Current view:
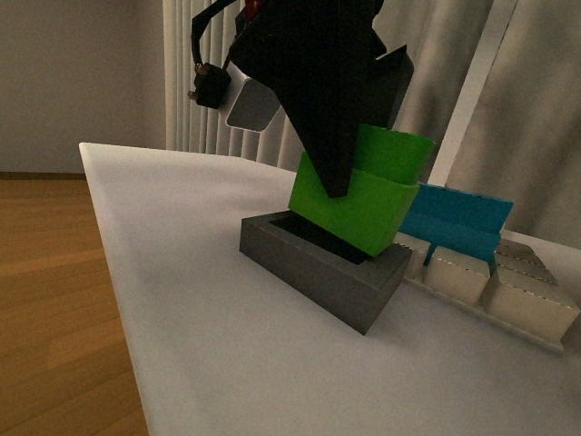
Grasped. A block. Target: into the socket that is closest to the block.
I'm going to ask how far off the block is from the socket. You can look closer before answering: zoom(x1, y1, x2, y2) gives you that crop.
zoom(250, 80, 480, 310)
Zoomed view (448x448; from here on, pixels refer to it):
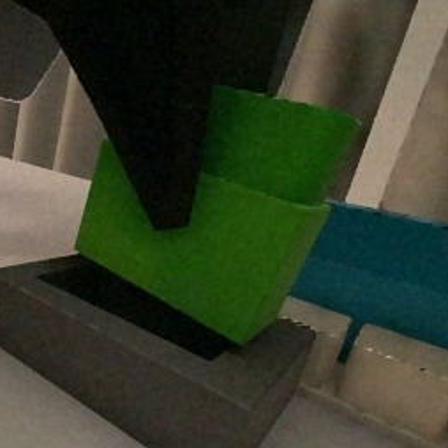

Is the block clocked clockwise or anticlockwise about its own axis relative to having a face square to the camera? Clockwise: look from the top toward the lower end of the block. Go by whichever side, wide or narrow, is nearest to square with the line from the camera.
Clockwise

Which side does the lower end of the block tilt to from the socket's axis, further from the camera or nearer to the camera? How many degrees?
3° further

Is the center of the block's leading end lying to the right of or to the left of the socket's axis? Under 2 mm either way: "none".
Right

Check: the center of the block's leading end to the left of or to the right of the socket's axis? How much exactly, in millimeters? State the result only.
8 mm right

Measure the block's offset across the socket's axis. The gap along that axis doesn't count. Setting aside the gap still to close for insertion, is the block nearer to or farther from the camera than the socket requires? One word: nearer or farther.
farther

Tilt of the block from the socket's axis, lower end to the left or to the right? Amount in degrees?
6° left

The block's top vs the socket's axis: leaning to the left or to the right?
Right
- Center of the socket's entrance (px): [138, 301]
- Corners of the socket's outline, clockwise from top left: [34, 276], [94, 263], [254, 328], [211, 362]
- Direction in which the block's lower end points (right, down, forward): [-0.25, 0.89, 0.38]
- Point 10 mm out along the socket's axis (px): [145, 272]

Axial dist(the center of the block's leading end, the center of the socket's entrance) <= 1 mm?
No
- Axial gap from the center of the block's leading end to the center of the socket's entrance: 7 mm
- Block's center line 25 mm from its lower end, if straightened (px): [187, 207]
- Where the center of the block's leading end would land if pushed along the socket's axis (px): [164, 304]
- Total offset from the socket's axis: 9 mm
